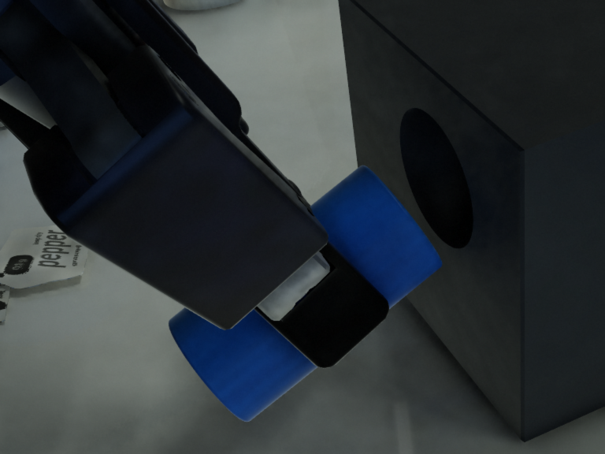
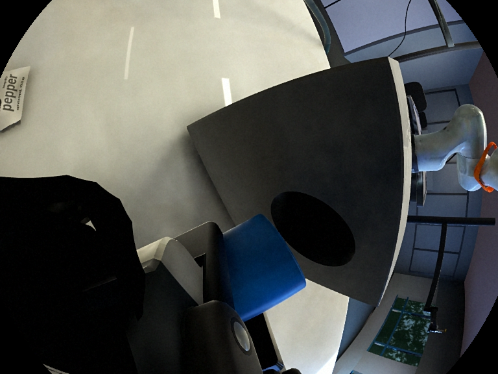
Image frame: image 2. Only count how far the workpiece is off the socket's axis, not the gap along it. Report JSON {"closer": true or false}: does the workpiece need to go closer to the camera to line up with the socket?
{"closer": true}
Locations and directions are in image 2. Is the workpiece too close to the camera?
No.
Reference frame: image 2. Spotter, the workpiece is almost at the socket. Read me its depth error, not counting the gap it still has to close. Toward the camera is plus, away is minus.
-5 mm
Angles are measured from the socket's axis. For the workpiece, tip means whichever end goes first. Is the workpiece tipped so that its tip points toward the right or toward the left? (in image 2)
Its tip points toward the right.
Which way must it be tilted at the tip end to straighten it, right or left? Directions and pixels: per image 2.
left
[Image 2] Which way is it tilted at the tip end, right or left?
right
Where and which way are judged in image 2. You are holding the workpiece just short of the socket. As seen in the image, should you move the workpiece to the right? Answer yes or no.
Yes
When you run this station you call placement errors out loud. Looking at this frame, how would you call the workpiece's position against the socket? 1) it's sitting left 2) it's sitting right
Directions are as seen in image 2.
1
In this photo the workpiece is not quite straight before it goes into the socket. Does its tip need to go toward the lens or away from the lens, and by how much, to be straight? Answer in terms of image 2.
Away from the lens, 15.4°
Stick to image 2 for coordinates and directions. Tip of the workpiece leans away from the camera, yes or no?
No
